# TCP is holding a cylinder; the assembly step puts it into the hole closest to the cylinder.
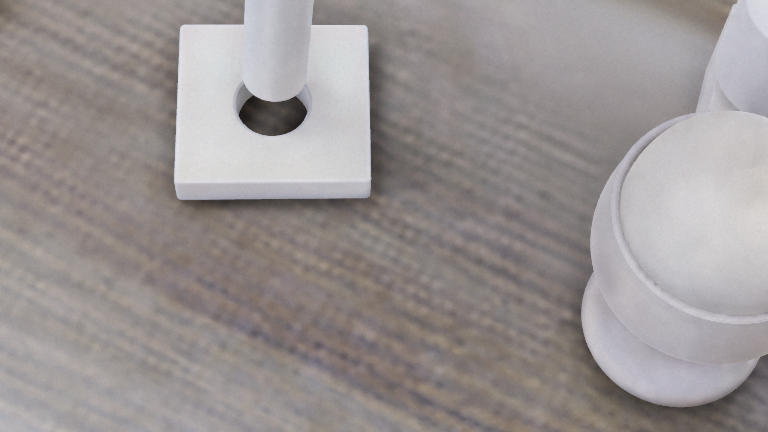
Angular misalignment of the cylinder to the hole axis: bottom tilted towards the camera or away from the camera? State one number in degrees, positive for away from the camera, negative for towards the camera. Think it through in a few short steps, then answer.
If it were straight, the cylinder would be seen about 30° from end-on
It's seen about 35° from end-on
Its rear end leans 35 - 30 = 5° away from the camera, so its bottom points towards the camera
Answer: -5
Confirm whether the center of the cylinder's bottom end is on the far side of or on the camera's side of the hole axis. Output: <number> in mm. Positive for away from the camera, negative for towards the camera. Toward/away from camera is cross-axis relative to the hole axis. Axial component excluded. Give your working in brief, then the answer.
Bottom at (274, 75), hole at (272, 102)
Gap along the axis ≈ 9.1 mm
Pushed straight in, it lands at (275, 95)
Its miss has a component of 7.5 px away from the camera
Scale that way ≈ 3.69 px/mm
Offset = 7.5 / 3.69 = 2.0 mm
Answer: 2.0
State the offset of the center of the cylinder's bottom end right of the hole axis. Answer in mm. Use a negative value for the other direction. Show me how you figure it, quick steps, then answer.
Bottom at (274, 75), hole at (272, 102)
Gap along the axis ≈ 9.1 mm
Pushed straight in, it lands at (275, 95)
Its miss has a component of 3.5 px right
Scale that way ≈ 4.24 px/mm
Offset = 3.5 / 4.24 = 0.8 mm
Answer: 0.8
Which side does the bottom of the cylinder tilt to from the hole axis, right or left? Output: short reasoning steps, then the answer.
Bottom at (274, 75)
20 mm back along its center line: (276, 23)
If it were straight, that would be at (272, 29)
The difference has a component of 4.4 px right
At about 4.54 px/mm, that's 4.4 / 4.54 = 1.0 mm
Its rear end leans asin(1.0 / 20) = 3° that way, so its bottom points left
Answer: Left
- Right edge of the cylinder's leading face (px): (306, 75)
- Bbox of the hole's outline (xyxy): [235, 71, 309, 135]
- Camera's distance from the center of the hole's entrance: 38.7 cm
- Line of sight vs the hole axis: 29 degrees
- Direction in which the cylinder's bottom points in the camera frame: [-0.08, 0.50, 0.86]
